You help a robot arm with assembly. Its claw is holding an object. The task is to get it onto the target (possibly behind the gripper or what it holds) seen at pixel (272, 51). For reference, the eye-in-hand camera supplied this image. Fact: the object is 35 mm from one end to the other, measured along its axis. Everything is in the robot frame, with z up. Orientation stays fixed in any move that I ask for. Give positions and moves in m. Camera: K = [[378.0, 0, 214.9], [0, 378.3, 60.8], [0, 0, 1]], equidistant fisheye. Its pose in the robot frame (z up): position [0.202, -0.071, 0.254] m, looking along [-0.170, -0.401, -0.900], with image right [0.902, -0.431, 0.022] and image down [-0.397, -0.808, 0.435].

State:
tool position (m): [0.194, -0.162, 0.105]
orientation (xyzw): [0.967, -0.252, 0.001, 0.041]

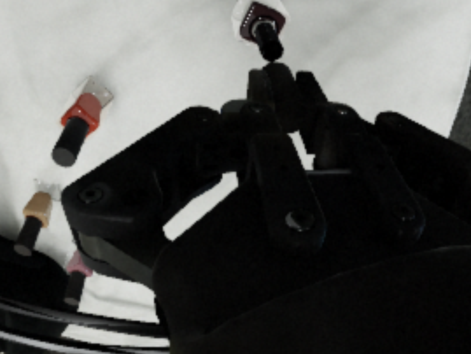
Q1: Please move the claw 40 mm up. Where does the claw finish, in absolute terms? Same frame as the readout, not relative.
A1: [0.194, -0.162, 0.145]
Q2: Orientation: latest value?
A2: [0.967, -0.252, 0.001, 0.041]
